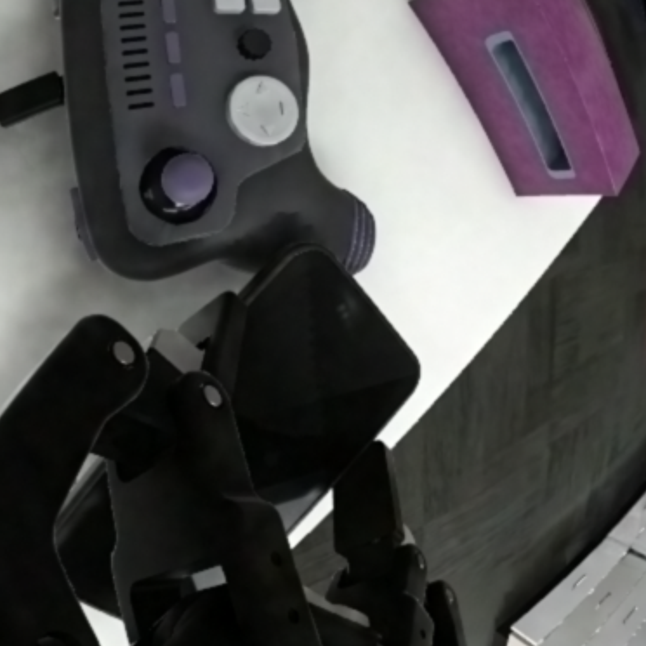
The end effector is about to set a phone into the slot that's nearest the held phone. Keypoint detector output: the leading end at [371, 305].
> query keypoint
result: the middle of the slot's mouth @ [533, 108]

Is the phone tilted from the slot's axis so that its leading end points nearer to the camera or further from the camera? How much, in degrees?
5.4° nearer
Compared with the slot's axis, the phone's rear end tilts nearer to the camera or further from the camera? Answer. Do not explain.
Further
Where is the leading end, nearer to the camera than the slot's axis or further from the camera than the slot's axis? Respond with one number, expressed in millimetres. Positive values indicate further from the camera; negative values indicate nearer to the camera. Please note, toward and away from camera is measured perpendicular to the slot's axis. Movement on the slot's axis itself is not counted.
-7.4
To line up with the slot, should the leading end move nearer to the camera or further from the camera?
Further
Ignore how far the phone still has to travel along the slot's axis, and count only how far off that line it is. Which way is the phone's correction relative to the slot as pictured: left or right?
Left
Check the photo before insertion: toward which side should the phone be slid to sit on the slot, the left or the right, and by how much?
The left, 5.6 mm
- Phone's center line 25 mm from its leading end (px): [320, 364]
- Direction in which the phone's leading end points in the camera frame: [0.66, -0.75, 0.09]
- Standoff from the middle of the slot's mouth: 138.8 mm
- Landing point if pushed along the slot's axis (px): [550, 108]
